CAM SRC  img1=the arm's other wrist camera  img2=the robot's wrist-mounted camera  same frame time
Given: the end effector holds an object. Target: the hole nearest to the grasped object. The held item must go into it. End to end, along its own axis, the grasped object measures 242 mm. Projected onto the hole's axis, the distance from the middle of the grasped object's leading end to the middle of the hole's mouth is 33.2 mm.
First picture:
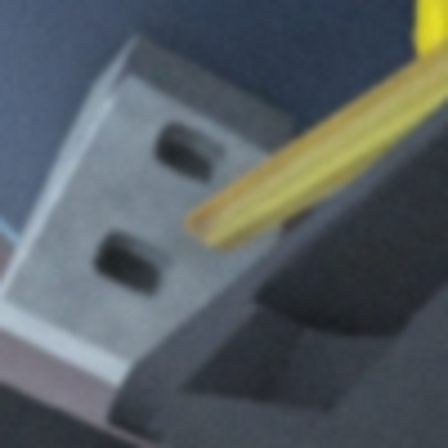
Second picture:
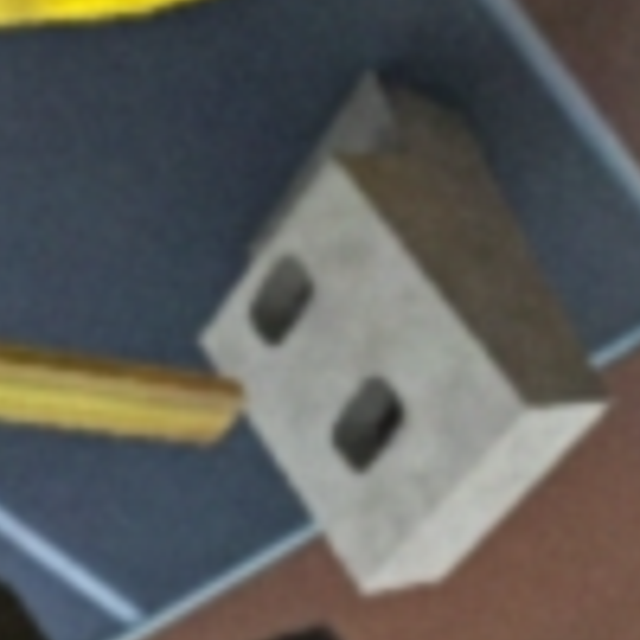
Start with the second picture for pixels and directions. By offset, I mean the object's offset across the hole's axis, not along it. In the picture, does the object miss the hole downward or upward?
It misses upward in the picture.
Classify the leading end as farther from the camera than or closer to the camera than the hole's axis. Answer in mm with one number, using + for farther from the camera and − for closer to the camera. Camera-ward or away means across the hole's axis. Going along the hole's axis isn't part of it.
-3.4
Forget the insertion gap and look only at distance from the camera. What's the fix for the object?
Move it away from the camera.
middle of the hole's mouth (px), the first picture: (134, 263)
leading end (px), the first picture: (210, 231)
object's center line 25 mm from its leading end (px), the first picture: (279, 187)
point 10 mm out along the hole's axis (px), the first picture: (148, 251)
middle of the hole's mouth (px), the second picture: (366, 424)
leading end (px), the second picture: (223, 411)
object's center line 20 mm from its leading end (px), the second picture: (114, 397)
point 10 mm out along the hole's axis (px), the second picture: (322, 428)
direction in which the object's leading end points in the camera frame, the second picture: [0.79, 0.13, 0.61]
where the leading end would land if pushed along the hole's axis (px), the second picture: (381, 399)
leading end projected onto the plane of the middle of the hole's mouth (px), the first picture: (158, 271)
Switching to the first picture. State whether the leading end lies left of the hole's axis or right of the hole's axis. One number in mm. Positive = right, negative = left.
+4.8
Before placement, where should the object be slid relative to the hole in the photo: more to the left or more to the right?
It should be slid more to the left.
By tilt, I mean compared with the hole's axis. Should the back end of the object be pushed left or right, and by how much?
Left, 8°
